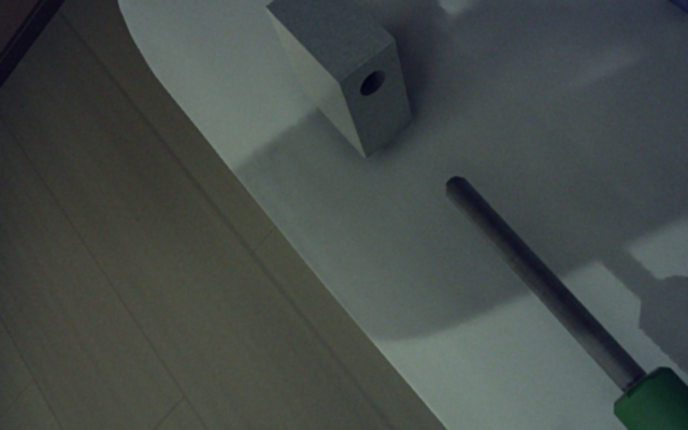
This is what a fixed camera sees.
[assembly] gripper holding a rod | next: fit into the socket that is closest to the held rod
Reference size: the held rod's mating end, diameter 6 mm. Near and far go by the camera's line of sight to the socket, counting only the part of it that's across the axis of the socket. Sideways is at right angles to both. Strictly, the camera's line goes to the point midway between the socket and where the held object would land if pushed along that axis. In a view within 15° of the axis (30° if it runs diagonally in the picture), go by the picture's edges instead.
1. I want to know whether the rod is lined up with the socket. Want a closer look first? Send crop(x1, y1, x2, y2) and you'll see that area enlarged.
crop(280, 0, 610, 330)
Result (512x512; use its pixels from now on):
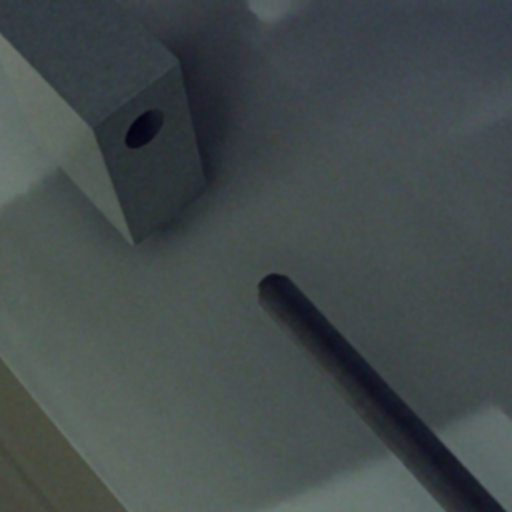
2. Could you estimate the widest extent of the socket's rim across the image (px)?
50
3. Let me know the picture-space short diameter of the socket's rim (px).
25
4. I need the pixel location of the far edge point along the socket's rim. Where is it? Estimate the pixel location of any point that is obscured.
(153, 138)
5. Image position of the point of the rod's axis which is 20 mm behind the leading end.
(350, 374)
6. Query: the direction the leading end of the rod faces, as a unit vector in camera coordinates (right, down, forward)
[-0.55, -0.70, 0.47]
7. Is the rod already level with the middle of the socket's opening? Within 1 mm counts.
No
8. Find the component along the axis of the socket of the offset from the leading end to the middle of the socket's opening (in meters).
0.0343
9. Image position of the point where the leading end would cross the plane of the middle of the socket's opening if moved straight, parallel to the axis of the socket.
(131, 143)
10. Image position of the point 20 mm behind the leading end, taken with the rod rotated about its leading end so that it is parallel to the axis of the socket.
(355, 373)
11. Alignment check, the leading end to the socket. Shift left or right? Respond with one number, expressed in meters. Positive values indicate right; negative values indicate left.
0.0032
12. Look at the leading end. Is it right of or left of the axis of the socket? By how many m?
0.0032 m left
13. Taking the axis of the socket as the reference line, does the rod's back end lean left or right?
Left
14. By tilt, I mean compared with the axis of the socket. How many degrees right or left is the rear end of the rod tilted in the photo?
2° left.
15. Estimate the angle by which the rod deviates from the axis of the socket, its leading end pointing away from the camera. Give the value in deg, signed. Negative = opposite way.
3
